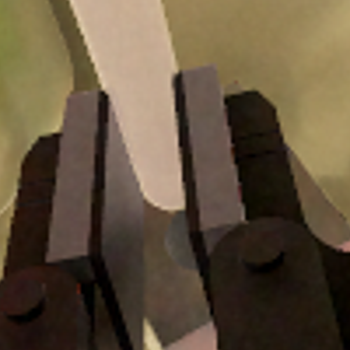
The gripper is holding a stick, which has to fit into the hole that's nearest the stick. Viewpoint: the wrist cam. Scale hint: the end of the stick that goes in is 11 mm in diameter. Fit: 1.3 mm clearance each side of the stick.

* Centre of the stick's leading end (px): (178, 201)
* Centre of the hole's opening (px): (204, 234)
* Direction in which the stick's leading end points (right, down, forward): [0.23, 0.87, 0.44]
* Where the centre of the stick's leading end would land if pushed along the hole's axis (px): (194, 248)
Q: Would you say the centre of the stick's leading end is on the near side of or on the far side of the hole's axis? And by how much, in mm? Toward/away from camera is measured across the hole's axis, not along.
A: 1.9 mm to the near side
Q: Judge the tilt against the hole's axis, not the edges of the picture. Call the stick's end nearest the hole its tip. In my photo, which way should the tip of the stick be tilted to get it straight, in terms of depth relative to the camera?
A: Away from the camera
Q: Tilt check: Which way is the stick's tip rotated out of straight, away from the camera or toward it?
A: The tip is rotated 12° toward the camera.
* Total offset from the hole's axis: 3.0 mm
